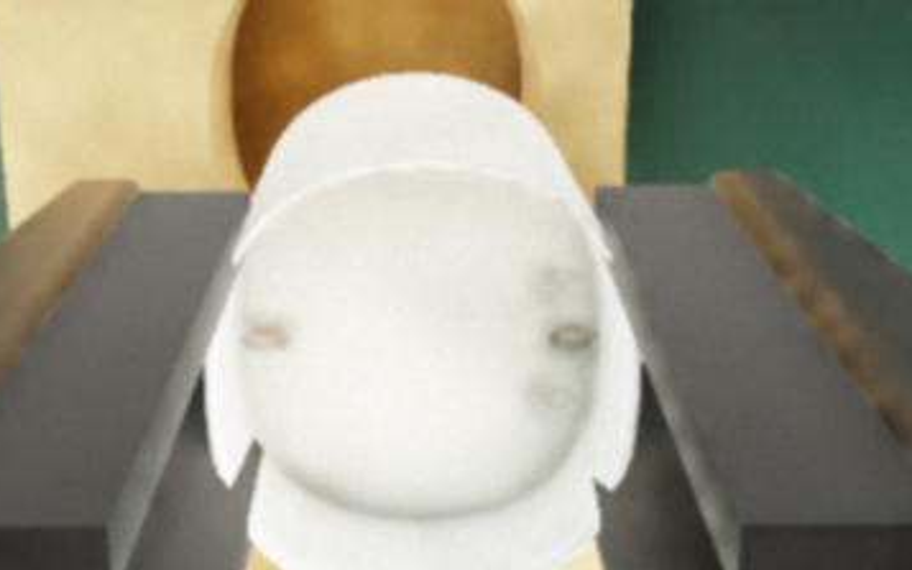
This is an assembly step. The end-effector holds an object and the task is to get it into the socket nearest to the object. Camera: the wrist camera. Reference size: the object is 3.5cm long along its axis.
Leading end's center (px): (413, 256)
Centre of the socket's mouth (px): (375, 133)
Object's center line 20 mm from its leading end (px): (417, 330)
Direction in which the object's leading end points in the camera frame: [0.02, -0.41, 0.91]
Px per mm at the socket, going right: 11.8
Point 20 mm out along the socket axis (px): (373, 172)
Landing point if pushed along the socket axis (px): (412, 239)
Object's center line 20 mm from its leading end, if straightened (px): (418, 316)

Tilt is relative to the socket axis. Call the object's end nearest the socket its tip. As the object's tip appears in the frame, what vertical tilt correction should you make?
Tip tilted down

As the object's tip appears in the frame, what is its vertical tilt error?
Tip tilted up

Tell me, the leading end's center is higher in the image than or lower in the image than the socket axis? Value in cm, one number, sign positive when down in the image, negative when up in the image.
0.90

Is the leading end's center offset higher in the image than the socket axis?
No

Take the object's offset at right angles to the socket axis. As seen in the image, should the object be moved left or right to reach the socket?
Left

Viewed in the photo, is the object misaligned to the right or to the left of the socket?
Right
